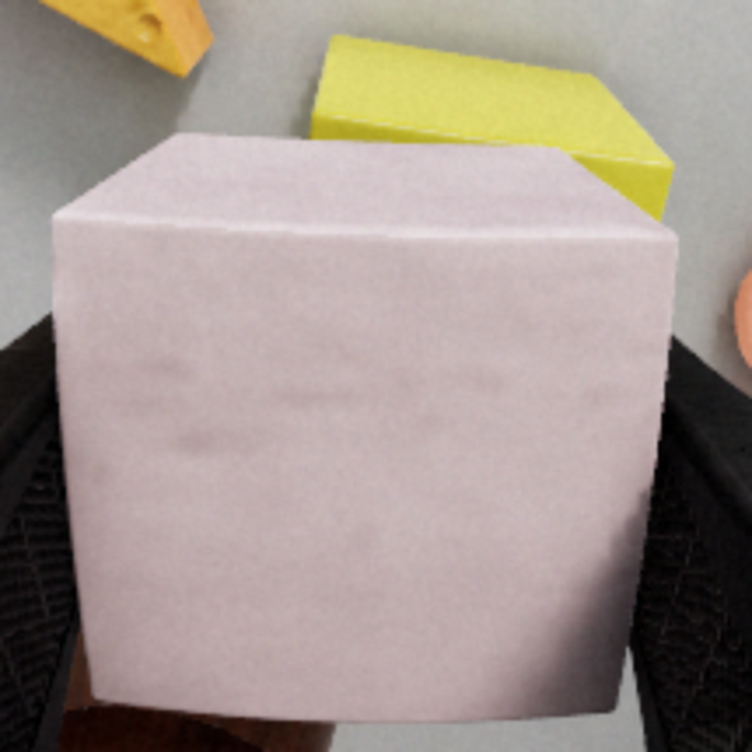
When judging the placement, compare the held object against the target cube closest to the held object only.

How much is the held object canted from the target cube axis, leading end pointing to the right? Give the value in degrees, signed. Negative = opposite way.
-1
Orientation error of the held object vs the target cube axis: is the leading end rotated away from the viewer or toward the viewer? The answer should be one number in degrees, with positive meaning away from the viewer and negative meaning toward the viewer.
10
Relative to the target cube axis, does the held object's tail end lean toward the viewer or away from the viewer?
Toward
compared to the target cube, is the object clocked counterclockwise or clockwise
counterclockwise
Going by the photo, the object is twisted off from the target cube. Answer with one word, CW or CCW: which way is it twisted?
CCW
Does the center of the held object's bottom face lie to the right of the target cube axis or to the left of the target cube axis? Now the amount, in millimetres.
Left, 17.2 mm
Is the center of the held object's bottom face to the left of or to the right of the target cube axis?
Left
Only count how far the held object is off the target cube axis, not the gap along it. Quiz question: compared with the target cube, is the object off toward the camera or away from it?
Toward it
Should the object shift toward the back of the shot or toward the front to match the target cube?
Toward the back
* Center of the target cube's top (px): (466, 305)
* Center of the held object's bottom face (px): (360, 325)
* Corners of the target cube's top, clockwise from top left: (311, 108), (679, 162), (594, 459), (266, 424)
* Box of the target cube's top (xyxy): [266, 108, 679, 459]
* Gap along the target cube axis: 7.7 mm
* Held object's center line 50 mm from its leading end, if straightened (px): (355, 534)
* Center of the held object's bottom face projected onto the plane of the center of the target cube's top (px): (361, 302)
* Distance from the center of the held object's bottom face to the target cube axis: 17.3 mm
